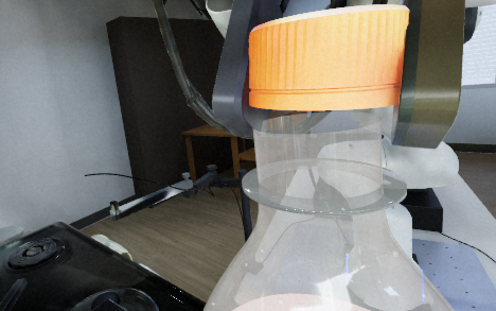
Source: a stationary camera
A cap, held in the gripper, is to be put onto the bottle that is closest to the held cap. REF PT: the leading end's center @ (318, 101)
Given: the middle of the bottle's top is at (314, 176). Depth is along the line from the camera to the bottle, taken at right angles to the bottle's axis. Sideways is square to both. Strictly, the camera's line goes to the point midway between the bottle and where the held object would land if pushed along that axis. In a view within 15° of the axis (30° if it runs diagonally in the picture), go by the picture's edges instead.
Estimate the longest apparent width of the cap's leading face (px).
157 px
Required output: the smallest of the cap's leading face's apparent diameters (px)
16 px
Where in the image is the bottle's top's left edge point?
(242, 175)
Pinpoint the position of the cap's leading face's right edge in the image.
(404, 98)
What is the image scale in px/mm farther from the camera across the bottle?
1.5
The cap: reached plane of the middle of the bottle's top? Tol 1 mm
No
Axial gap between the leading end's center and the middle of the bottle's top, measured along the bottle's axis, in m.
0.0175 m
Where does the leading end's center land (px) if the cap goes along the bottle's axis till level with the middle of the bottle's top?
(322, 176)
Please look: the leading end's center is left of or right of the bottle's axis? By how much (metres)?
Right, 0.0016 m
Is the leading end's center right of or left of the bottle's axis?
Right
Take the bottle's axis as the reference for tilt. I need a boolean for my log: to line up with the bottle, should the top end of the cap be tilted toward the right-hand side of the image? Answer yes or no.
no
